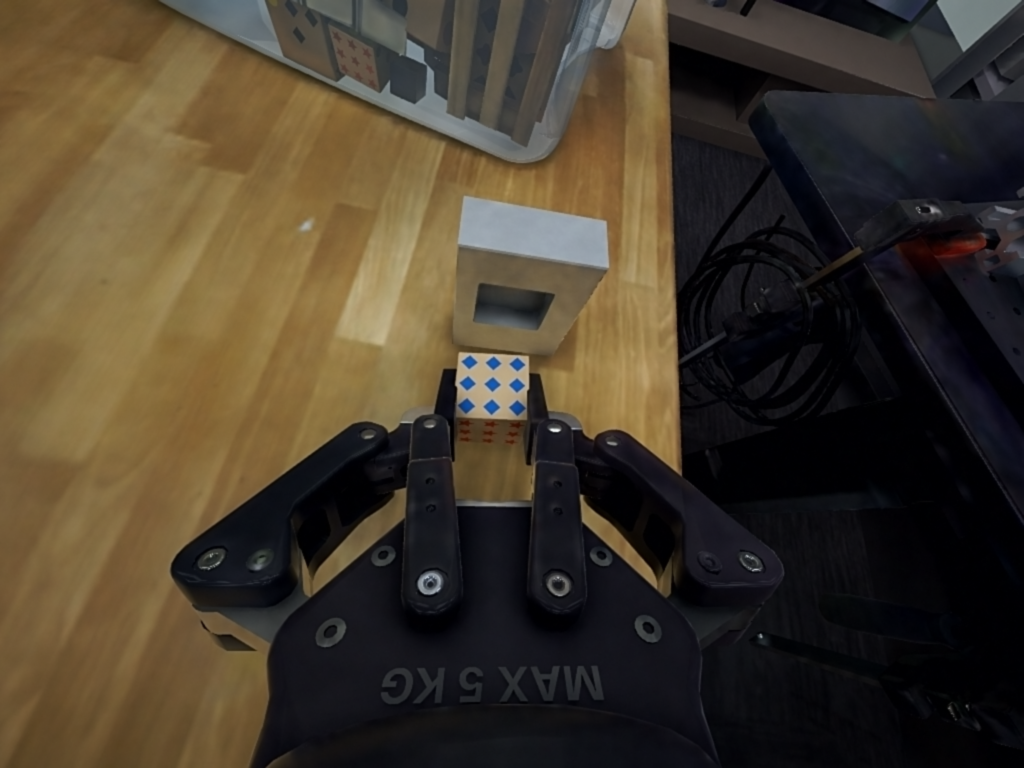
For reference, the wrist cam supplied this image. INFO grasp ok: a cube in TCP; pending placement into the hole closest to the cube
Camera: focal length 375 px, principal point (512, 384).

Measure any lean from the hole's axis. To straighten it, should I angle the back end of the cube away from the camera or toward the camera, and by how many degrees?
Away from the camera, 6 degrees

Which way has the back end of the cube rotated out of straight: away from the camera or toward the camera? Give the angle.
Toward the camera, 6°

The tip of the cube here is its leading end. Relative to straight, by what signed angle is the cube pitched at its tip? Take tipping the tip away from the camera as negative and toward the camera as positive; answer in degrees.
-6°

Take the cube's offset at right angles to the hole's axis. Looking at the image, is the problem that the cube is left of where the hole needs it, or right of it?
It's left of it.

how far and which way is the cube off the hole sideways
6.7 mm left

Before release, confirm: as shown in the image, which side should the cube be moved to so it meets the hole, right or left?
Right

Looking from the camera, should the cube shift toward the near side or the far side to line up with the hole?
Near side

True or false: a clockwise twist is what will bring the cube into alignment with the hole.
True

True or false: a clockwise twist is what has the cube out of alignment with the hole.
False
